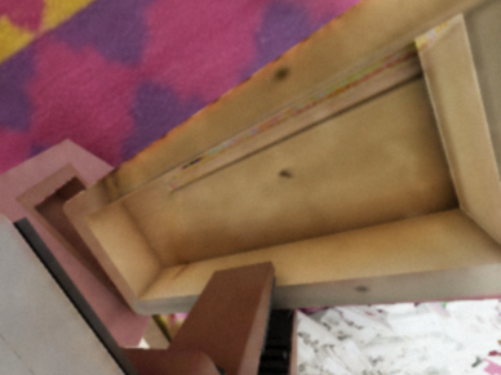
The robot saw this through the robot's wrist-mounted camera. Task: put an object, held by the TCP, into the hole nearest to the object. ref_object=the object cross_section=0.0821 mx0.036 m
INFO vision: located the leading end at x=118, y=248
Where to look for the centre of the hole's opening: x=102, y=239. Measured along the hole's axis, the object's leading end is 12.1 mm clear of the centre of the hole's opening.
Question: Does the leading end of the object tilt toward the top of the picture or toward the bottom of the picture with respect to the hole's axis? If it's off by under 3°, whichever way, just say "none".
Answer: none
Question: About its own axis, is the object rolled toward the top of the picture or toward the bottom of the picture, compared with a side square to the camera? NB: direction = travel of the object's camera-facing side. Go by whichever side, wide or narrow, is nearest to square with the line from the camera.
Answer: down
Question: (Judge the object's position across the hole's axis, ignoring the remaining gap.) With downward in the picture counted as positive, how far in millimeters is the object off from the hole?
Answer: +10 mm
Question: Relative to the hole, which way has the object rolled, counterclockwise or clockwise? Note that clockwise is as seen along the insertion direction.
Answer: clockwise
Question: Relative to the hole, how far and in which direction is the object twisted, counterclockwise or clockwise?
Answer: It's twisted 10° clockwise.
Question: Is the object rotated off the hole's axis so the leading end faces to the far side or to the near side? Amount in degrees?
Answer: far side, 5°
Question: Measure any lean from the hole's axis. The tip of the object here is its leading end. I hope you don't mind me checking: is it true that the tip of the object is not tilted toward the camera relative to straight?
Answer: Yes
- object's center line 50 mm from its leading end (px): x=175, y=228
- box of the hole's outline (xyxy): [32, 175, 150, 302]
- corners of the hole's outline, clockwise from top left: x=32, y=207, x=75, y=175, x=150, y=260, x=129, y=302
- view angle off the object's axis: 38°
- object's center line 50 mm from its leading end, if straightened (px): x=178, y=224
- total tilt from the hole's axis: 5°
